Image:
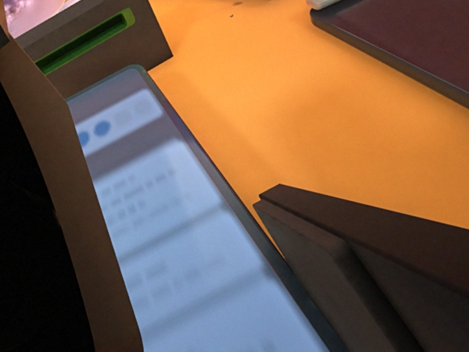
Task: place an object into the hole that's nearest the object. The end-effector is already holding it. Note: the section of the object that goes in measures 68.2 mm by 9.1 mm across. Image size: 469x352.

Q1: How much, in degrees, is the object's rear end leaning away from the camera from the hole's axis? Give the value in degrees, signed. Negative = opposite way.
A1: 0
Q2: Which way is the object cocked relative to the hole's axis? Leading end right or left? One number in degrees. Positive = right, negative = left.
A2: 0
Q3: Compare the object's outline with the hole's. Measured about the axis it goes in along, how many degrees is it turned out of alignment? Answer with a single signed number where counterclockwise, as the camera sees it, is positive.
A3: -2 degrees
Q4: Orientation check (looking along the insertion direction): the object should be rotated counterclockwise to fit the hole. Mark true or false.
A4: True
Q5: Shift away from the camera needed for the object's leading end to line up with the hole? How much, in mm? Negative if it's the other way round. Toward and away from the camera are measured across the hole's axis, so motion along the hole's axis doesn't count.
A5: -15.6
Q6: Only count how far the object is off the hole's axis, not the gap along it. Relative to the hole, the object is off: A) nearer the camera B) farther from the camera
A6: B
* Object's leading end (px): (89, 91)
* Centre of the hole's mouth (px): (78, 46)
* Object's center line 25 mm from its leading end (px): (99, 119)
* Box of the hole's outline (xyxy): [27, 12, 128, 79]
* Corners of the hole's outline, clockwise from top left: (27, 67), (121, 12), (128, 25), (37, 79)
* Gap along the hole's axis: 28.6 mm
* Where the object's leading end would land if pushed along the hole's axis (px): (80, 67)
